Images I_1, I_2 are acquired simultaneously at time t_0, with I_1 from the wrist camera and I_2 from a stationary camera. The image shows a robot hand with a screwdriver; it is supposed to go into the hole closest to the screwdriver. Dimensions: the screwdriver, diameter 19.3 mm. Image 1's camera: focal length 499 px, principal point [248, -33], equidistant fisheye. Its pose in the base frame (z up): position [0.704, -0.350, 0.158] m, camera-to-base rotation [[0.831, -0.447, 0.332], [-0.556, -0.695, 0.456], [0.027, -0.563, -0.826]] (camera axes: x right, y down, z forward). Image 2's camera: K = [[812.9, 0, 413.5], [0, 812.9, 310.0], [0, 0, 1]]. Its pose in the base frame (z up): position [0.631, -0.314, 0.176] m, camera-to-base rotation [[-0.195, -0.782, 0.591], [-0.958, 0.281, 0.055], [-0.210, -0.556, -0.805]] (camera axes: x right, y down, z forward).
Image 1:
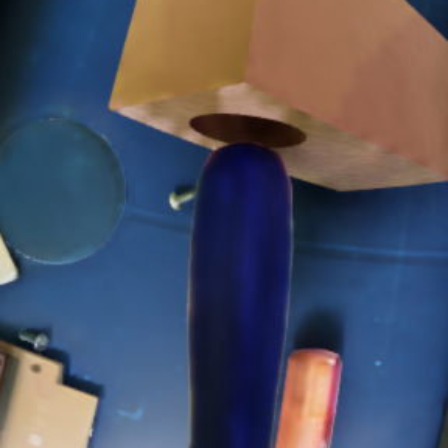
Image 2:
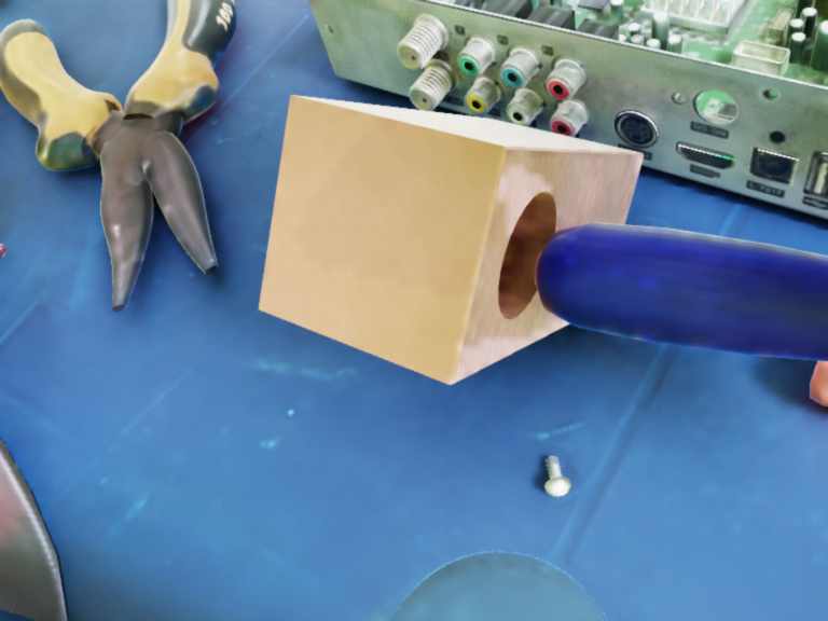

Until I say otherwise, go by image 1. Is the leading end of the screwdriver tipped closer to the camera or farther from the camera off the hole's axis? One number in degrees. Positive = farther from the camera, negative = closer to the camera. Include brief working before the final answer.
If it were straight, the screwdriver would be seen about 76° from end-on
It's seen about 68° from end-on
Its back end leans 76 - 68 = 8° closer to the camera, so its leading end points farther from the camera
Final answer: 8
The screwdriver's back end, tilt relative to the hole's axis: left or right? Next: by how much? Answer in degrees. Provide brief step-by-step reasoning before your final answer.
Leading end at [246, 147]
50 mm back along its center line: [233, 393]
If it were straight, that would be at [211, 384]
The difference has a component of 21.7 px right
At about 5.55 px/mm, that's 21.7 / 5.55 = 3.9 mm
Its back end leans asin(3.9 / 50) = 4° that way, so its leading end points left
Final answer: 4 degrees right
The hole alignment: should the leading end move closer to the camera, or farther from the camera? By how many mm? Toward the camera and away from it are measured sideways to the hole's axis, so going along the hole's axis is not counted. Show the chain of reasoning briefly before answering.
Image 1: leading end at [246, 147], hole at [247, 132]
Image 2: leading end at [542, 268], hole at [528, 256]
Let g be the gap along the axis, d the offset away from image 1's camera, and s the offset to the right in image 1
s ≈ 0.2 mm
In image 1 it looks 3.1 mm out along the axis: 0.96 g + 0.26 d = 3.1
In image 2 it looks 1.4 mm across the axis (down is positive): 0.56 d - 0.83 s = 1.4
Solving: g = 2.5 mm, d = 2.8 mm
Final answer: 2.8 mm closer
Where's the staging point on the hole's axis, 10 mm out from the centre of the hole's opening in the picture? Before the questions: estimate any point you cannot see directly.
[240, 180]
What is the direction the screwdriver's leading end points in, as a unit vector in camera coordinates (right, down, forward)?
[0.04, -0.74, 0.68]
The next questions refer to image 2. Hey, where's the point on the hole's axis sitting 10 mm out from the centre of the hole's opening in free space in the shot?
[580, 272]
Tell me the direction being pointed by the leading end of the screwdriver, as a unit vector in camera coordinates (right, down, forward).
[-0.85, -0.16, 0.51]
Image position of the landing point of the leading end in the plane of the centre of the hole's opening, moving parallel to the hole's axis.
[530, 265]
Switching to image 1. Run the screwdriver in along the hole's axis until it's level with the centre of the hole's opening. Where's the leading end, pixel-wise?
[247, 136]
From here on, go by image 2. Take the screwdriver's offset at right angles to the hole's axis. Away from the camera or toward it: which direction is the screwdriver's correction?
Toward the camera.
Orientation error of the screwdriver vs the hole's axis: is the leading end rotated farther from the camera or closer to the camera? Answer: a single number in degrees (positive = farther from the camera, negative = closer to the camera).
4
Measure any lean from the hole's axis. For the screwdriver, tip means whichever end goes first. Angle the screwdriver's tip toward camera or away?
toward
